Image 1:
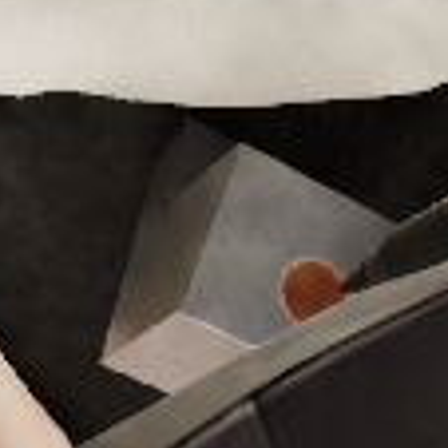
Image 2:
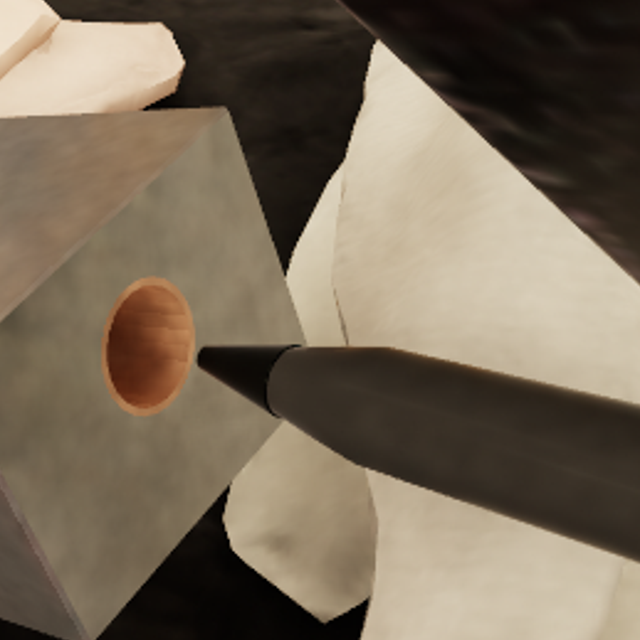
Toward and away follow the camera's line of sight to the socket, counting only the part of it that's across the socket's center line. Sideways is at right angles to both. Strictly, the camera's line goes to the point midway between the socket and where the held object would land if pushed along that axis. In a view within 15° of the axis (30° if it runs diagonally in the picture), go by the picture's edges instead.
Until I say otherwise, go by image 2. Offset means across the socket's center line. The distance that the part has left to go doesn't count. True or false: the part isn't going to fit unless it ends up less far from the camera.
False

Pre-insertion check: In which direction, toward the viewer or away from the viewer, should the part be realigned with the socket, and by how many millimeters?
Away from the viewer, 2 mm

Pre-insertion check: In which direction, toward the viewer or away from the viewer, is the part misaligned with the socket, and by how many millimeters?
Toward the viewer, 2 mm

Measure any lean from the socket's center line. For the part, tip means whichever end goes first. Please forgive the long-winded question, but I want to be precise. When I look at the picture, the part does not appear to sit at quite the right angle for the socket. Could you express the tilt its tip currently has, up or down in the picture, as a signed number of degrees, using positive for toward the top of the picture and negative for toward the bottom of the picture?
+7°
